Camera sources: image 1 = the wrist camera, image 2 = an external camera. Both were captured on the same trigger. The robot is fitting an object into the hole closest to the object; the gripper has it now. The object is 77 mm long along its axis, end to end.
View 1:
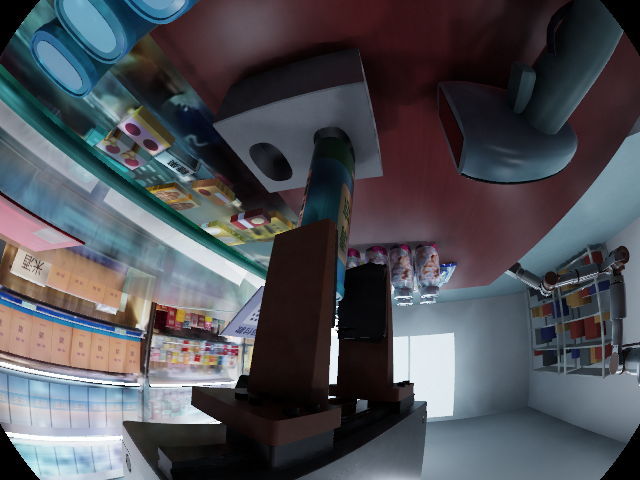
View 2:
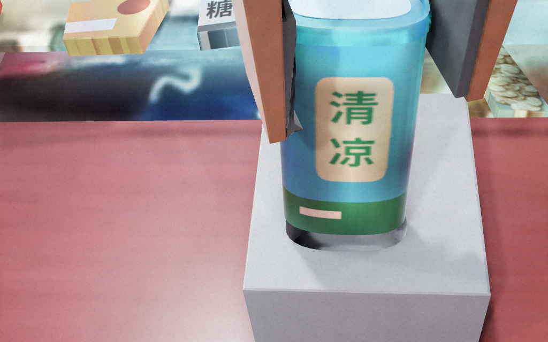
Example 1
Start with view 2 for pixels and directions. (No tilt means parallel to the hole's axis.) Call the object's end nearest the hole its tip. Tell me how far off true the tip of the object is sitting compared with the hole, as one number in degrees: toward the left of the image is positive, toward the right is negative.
2°
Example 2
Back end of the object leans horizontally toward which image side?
Right
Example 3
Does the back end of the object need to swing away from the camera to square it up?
No
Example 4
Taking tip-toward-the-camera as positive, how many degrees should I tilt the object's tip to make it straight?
-5 degrees
